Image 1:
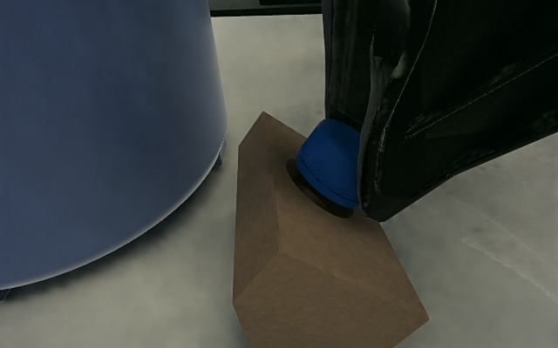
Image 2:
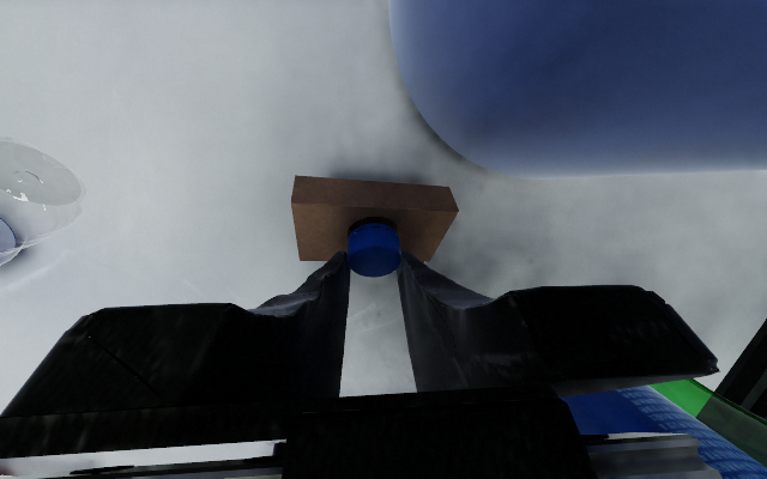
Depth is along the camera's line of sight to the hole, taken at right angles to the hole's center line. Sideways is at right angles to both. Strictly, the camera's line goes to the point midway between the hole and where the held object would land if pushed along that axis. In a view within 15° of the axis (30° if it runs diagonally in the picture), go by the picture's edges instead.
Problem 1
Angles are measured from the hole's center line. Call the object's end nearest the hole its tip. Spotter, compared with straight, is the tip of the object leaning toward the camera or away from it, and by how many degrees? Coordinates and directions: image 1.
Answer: Away from the camera, 5°
